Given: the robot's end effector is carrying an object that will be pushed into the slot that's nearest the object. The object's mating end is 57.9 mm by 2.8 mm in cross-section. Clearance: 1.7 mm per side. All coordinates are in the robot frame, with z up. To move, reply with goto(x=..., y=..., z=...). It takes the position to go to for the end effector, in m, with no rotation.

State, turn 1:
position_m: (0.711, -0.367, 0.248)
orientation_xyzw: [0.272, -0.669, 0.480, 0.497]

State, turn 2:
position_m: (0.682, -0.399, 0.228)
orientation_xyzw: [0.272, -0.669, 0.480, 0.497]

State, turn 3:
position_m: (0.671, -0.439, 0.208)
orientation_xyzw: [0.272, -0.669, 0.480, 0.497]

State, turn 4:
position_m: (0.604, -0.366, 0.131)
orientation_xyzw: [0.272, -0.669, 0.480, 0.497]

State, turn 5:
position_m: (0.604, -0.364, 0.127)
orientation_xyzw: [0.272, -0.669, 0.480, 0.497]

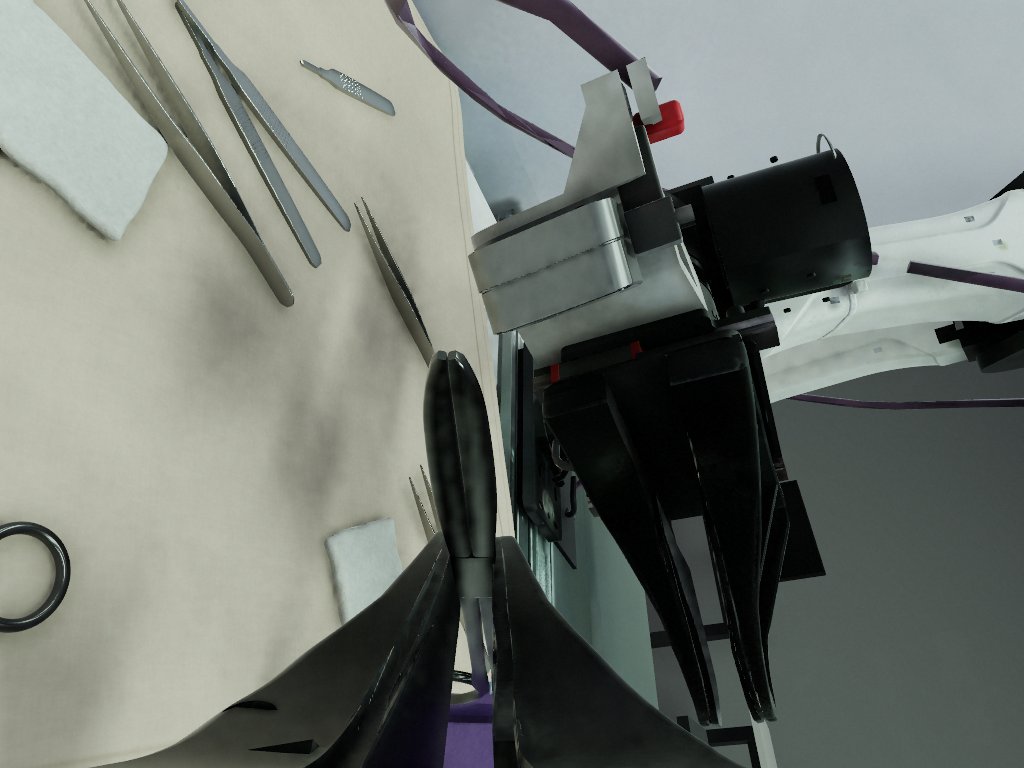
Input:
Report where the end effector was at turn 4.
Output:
(0.604, -0.366, 0.131)
